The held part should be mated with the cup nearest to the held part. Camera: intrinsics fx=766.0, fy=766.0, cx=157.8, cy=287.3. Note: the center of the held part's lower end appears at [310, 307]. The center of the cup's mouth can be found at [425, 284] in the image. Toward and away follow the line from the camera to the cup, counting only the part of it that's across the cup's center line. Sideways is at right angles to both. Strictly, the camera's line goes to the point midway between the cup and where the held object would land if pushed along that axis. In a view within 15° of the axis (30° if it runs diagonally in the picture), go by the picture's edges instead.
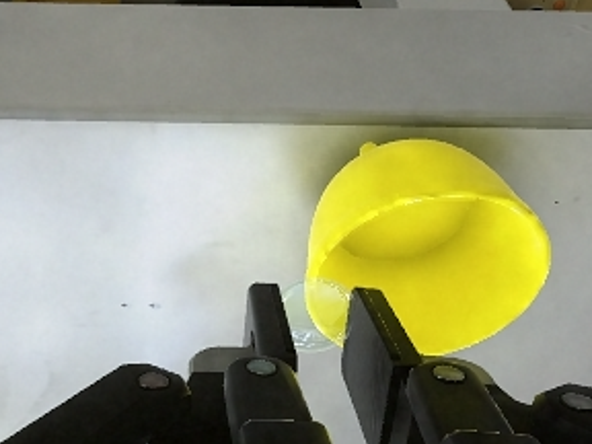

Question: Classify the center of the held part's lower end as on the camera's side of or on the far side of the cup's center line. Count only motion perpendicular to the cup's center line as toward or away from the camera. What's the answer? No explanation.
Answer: camera's side

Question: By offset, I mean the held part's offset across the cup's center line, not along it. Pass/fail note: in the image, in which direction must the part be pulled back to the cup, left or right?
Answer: Right

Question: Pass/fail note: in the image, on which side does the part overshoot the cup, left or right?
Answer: Left

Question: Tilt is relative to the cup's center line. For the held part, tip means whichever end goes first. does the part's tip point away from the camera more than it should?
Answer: yes

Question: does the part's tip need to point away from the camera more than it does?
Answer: no

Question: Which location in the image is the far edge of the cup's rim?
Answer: [437, 352]

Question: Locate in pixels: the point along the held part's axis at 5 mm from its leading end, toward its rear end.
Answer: [313, 321]

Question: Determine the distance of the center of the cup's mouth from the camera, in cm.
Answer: 20.0 cm

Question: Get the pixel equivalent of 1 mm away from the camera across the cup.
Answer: 2.8

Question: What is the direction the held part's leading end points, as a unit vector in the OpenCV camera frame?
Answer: [0.05, -0.60, 0.80]

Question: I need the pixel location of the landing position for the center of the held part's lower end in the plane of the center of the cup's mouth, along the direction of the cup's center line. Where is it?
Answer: [301, 254]

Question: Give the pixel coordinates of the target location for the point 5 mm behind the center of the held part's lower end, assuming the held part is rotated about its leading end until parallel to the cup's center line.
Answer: [313, 324]
